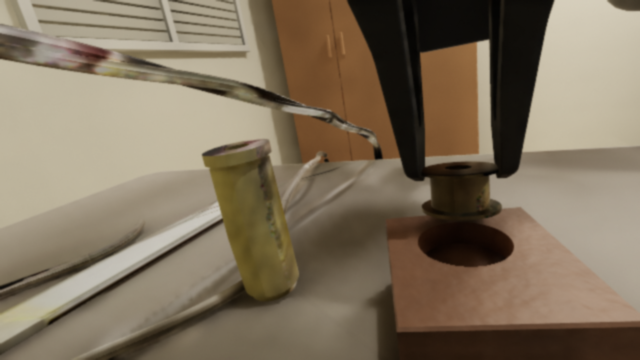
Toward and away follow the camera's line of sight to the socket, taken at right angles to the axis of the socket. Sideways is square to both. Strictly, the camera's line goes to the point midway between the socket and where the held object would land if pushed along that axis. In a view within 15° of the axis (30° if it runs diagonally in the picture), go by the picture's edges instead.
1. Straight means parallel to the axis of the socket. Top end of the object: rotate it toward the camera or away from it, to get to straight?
Toward
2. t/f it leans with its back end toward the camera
false
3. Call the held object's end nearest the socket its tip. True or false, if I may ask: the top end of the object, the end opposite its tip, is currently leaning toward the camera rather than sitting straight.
False
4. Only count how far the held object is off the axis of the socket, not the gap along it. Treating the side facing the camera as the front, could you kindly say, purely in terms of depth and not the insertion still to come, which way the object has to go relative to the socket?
Toward the front
